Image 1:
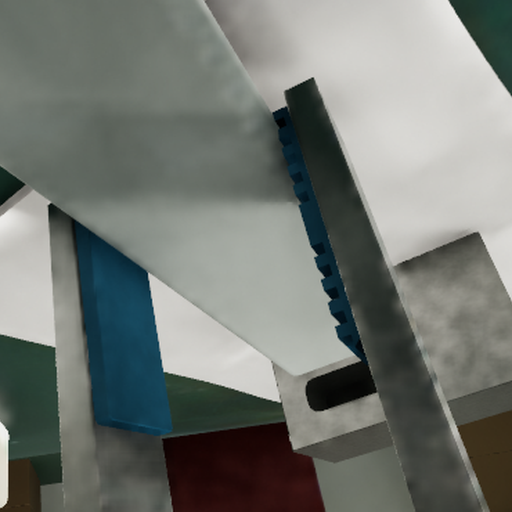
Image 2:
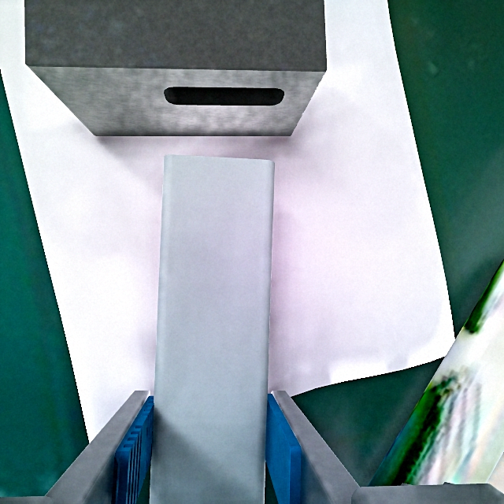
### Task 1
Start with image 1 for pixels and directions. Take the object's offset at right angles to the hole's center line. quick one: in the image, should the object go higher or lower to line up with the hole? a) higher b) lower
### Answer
b
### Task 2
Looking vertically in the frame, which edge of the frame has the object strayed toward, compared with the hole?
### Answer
The top edge
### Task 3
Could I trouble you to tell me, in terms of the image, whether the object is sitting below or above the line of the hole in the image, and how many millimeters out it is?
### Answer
Above, 8 mm
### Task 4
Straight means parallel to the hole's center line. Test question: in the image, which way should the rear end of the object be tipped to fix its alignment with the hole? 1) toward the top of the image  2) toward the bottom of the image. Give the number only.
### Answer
2
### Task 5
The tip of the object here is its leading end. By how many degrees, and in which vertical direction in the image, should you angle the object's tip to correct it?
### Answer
1.6° up
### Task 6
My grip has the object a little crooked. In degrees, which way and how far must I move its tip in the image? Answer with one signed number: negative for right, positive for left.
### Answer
-3.6°
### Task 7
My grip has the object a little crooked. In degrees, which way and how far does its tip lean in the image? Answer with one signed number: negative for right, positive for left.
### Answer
3.6°
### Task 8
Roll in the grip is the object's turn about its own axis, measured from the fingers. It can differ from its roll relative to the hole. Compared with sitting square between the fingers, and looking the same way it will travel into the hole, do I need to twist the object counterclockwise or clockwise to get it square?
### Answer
clockwise
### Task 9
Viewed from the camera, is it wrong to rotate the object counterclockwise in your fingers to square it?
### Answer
Yes
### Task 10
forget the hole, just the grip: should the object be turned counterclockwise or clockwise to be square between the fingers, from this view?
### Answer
clockwise
